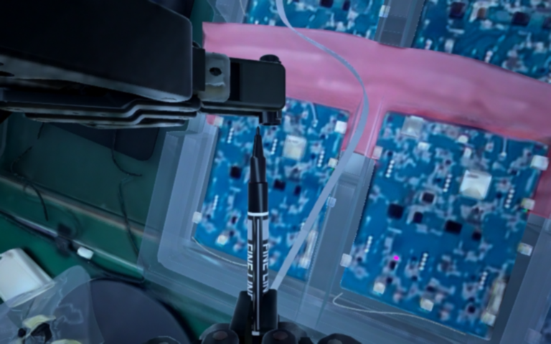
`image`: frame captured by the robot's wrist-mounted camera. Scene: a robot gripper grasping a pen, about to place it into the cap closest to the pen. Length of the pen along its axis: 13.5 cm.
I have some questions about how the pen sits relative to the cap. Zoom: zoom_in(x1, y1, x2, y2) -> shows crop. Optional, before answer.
zoom_in(200, 100, 300, 200)
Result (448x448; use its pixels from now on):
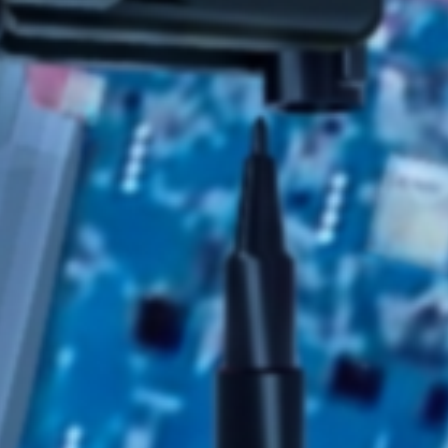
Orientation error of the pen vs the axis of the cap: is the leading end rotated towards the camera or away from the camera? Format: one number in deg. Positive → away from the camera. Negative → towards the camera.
-1.7
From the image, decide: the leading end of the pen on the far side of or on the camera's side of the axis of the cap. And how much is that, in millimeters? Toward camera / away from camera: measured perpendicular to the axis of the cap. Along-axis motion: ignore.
Can't tell exactly from this view: probably between 11.0 mm to the camera's side and 1.0 mm to the camera's side. I'd look again from closer, or from another side.
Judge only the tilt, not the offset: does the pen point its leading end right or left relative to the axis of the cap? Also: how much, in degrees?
Left, 0.4°
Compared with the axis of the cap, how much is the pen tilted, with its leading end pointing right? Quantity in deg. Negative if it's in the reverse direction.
-0.4
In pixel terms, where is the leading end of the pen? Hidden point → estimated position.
(260, 116)
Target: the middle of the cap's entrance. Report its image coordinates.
(313, 107)
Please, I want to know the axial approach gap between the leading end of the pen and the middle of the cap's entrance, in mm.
1.7 mm
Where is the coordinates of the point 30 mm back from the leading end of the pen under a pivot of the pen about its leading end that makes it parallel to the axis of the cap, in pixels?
(257, 404)
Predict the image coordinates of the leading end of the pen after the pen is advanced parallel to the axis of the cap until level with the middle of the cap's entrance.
(260, 99)
